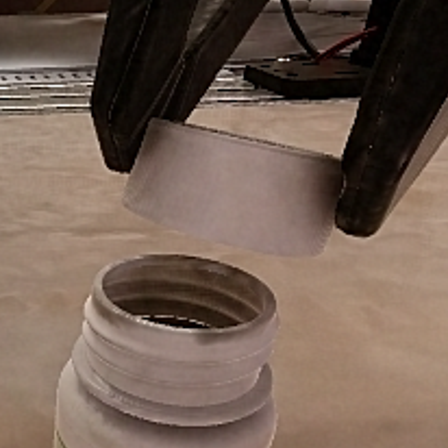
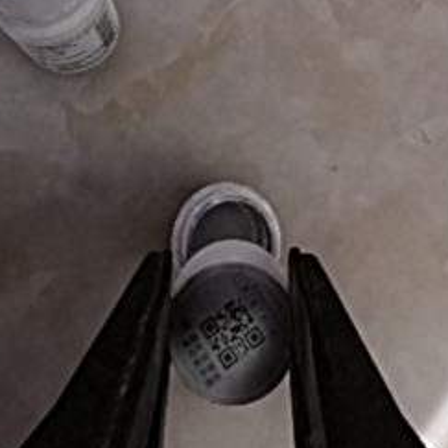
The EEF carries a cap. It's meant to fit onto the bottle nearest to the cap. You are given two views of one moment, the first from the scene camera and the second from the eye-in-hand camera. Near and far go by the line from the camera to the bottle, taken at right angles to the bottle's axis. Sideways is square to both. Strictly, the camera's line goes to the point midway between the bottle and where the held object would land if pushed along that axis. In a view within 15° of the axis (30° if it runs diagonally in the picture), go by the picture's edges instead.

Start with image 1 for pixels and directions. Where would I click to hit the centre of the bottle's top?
[181, 288]

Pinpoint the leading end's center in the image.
[217, 225]

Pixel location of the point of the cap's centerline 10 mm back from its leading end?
[244, 149]

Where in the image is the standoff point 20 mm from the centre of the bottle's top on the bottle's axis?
[210, 123]

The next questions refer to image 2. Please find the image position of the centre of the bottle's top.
[232, 245]

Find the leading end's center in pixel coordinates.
[233, 305]

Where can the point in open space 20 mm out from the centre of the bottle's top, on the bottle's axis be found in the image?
[241, 253]

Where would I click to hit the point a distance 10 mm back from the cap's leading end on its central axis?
[232, 329]

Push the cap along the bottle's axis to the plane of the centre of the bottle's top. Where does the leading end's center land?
[231, 301]

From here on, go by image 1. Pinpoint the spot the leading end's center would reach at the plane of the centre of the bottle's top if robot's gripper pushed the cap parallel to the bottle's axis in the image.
[210, 257]

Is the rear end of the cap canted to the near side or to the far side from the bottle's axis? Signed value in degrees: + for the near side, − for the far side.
-11.8

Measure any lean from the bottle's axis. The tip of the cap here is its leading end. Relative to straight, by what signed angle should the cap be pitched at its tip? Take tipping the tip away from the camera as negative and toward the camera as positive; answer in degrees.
-11.8°

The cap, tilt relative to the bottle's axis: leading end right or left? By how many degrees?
Left, 8.6°

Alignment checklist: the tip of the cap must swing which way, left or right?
right

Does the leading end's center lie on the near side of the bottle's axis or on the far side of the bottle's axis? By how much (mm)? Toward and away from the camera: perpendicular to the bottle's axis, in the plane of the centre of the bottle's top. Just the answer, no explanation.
Far side, 10.7 mm

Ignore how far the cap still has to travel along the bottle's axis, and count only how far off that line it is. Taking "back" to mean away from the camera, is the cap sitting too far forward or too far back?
too far back

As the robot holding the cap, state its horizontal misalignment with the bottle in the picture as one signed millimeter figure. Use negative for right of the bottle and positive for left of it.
-2.8 mm

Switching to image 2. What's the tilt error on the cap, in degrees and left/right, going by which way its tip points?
5.6° right

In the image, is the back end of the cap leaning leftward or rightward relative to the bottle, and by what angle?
Leftward, 5.6°

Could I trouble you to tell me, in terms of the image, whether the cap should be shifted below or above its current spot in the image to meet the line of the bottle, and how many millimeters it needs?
Above, 11.1 mm

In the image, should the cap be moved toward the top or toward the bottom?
Top
